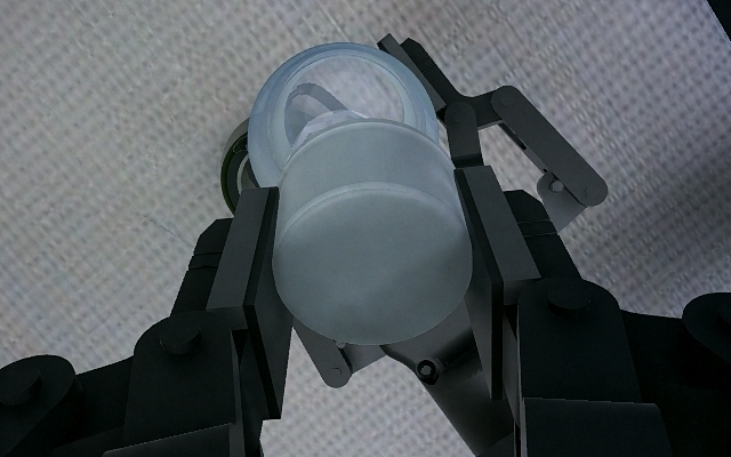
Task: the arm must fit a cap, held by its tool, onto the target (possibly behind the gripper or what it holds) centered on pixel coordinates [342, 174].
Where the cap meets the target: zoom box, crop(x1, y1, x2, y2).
crop(250, 80, 550, 380)
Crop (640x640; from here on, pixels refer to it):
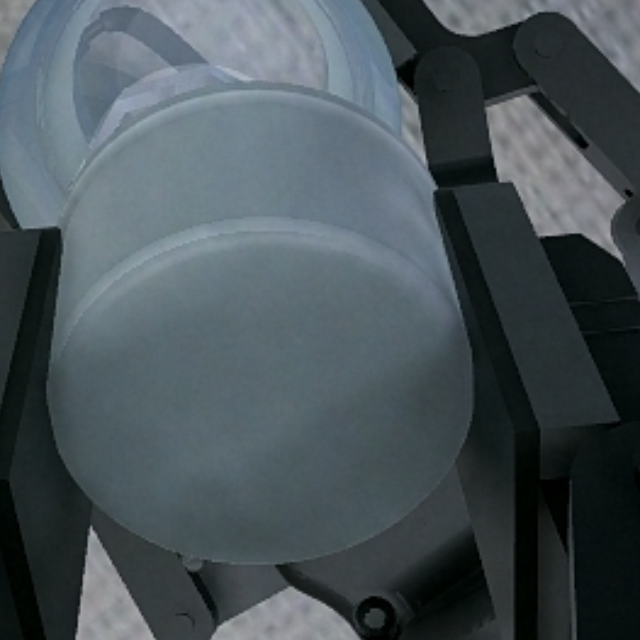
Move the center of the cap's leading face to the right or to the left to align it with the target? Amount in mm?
Left, 5 mm
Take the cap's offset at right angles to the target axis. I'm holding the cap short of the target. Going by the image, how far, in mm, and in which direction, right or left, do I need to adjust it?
5 mm, left
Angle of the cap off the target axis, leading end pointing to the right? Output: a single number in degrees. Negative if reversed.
-0.4
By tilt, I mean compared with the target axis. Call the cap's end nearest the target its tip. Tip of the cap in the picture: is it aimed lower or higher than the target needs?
higher
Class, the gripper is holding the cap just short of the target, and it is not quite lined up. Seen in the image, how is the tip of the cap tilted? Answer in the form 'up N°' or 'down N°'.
up 19.8°
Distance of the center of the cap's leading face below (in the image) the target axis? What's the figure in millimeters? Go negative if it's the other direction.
0
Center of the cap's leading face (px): (252, 260)
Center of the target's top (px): (196, 202)
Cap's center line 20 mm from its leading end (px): (261, 401)
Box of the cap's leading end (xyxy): [55, 79, 449, 416]
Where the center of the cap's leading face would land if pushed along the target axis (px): (244, 202)
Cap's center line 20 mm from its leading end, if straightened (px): (260, 317)
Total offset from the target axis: 5 mm
